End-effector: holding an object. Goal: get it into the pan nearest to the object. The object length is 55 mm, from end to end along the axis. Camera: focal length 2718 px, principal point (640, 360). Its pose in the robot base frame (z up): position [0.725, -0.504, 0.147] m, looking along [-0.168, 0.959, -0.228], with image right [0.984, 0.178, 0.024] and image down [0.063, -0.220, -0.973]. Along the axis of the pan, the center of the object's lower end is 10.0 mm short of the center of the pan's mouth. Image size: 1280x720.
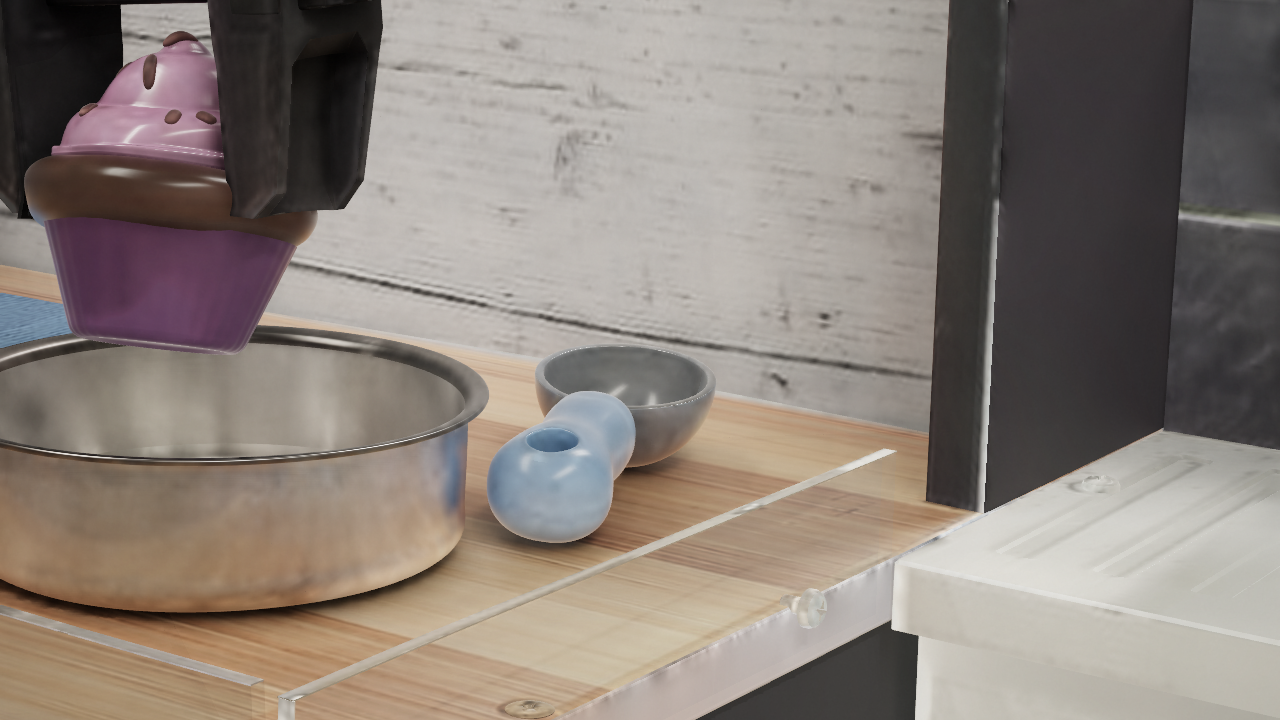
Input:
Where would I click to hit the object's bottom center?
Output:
(156, 345)
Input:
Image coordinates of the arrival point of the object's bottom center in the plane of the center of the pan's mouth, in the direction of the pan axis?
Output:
(157, 401)
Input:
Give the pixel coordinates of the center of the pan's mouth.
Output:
(215, 392)
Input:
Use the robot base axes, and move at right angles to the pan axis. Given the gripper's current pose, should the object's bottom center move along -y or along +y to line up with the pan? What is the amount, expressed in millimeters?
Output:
+y, 9.2 mm
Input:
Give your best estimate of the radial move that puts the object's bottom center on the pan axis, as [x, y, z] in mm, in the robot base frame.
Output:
[7.4, 9.2, 0.0]
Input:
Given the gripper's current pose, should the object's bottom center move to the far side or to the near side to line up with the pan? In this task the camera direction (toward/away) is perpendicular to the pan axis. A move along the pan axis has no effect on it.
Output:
far side
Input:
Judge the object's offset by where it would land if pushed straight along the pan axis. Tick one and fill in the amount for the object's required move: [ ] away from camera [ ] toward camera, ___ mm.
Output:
Away from camera, 6.1 mm
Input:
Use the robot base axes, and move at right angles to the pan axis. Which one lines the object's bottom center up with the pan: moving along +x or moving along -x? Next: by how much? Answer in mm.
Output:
+x, 7.4 mm
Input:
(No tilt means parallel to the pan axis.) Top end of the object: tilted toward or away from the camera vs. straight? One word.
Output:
away
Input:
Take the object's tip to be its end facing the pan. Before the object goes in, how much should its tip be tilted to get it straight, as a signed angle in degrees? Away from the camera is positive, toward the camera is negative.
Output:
+15.6°
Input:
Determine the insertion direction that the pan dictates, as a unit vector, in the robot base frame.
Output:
[0.00, 0.00, -1.00]
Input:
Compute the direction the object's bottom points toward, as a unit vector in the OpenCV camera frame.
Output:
[-0.10, 0.99, -0.06]
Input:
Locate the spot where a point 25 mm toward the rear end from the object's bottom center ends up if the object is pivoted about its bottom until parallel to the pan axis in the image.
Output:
(154, 205)
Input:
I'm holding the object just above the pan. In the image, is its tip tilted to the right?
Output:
No
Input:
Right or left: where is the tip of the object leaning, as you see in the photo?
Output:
left
